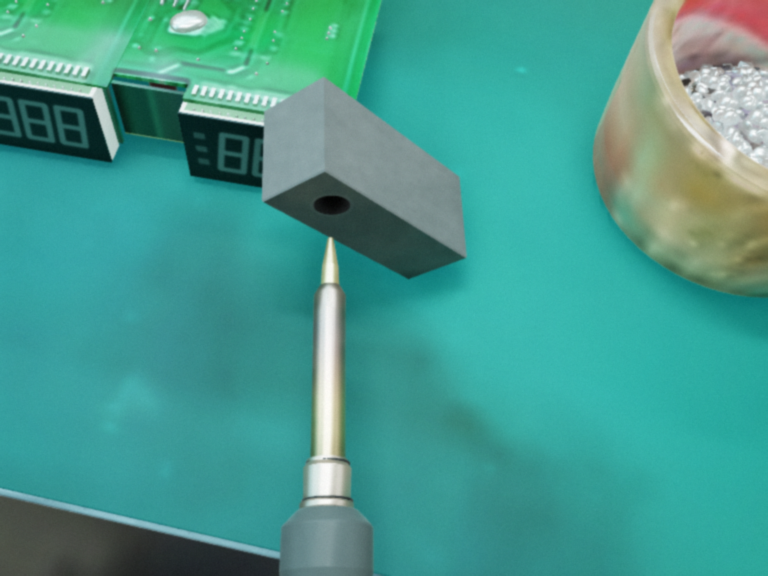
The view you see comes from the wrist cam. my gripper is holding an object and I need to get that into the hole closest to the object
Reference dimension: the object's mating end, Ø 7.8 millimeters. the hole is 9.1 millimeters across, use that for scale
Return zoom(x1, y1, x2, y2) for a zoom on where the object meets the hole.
zoom(240, 170, 420, 350)
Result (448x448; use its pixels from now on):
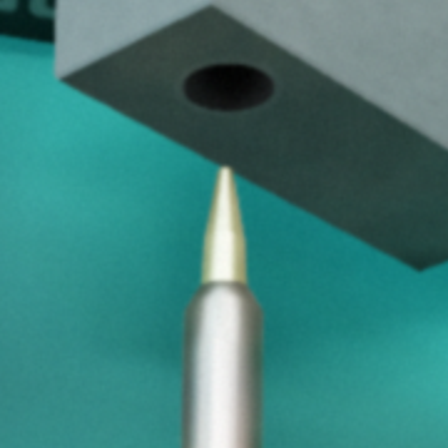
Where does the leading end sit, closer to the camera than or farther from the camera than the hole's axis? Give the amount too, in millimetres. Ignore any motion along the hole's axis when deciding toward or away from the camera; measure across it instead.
5 mm farther
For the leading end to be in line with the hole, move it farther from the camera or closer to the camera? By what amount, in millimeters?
5 mm closer
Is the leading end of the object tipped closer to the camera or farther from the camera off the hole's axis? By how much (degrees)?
0 deg
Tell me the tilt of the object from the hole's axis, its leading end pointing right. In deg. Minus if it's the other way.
1
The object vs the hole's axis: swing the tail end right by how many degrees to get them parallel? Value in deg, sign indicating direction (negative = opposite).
1
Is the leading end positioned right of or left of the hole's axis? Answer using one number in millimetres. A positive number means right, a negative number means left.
0
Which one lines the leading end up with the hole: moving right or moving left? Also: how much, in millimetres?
0 mm
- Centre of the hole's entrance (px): (228, 88)
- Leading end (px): (225, 167)
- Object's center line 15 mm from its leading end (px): (223, 302)
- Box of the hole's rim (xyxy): [182, 63, 274, 111]
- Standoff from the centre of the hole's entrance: 6 mm
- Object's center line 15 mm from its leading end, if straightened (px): (227, 303)
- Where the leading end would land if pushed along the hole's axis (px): (224, 112)
